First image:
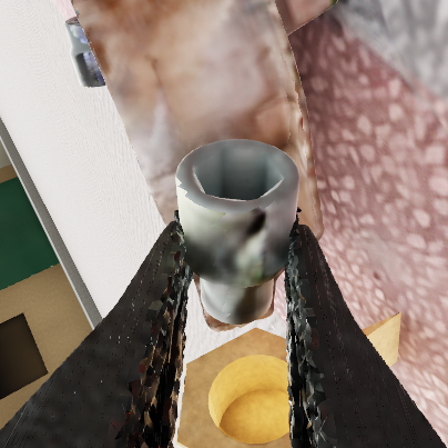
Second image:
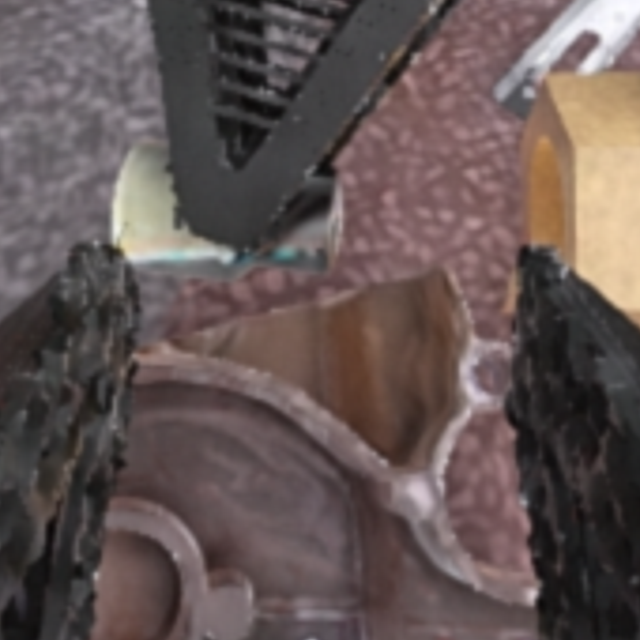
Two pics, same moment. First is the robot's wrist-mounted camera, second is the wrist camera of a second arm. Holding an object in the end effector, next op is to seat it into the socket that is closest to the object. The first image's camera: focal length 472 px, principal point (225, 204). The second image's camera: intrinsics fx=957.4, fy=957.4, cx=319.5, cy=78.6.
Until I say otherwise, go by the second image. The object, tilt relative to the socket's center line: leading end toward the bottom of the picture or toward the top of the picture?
Down

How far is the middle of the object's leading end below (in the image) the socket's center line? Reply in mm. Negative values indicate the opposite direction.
+2.3

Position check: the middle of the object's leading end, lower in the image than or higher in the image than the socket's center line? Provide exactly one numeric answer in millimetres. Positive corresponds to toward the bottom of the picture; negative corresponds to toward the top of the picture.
+2.3

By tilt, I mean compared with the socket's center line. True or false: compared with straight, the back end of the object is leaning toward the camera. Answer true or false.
false

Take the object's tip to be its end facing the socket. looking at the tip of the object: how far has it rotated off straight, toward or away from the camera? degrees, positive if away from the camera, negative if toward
-8°

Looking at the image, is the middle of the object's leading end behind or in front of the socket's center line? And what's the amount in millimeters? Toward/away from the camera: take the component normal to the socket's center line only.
In front, 0.1 mm
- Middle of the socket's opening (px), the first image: (256, 395)
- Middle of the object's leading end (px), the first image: (236, 296)
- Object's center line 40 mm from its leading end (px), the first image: (237, 180)
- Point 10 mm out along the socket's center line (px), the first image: (252, 376)
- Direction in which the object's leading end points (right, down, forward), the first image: [0.01, 0.77, 0.64]
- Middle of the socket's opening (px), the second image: (545, 214)
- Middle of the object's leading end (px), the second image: (335, 226)
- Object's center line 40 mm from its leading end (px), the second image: (147, 205)
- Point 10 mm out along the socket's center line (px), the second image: (495, 214)
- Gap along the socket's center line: 42.5 mm
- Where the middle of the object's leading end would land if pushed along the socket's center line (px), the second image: (545, 226)
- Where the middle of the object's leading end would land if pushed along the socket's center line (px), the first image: (255, 389)
